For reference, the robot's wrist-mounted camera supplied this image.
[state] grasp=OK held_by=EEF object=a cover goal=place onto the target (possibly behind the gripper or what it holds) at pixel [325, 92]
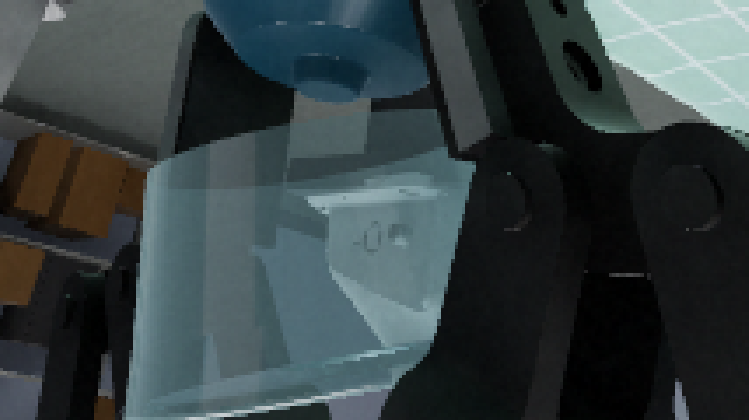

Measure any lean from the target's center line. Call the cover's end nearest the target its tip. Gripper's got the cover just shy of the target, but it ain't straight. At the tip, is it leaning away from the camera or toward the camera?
Toward

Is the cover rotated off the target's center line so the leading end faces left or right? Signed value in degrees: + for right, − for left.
-18

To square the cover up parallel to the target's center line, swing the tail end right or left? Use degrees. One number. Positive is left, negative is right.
18

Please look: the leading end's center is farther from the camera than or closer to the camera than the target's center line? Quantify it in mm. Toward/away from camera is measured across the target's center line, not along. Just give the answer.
0.3 mm closer
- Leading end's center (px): [318, 153]
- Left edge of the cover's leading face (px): [147, 180]
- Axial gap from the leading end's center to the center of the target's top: 8.7 mm
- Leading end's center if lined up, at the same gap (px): [315, 153]
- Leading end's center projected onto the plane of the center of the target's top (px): [328, 92]
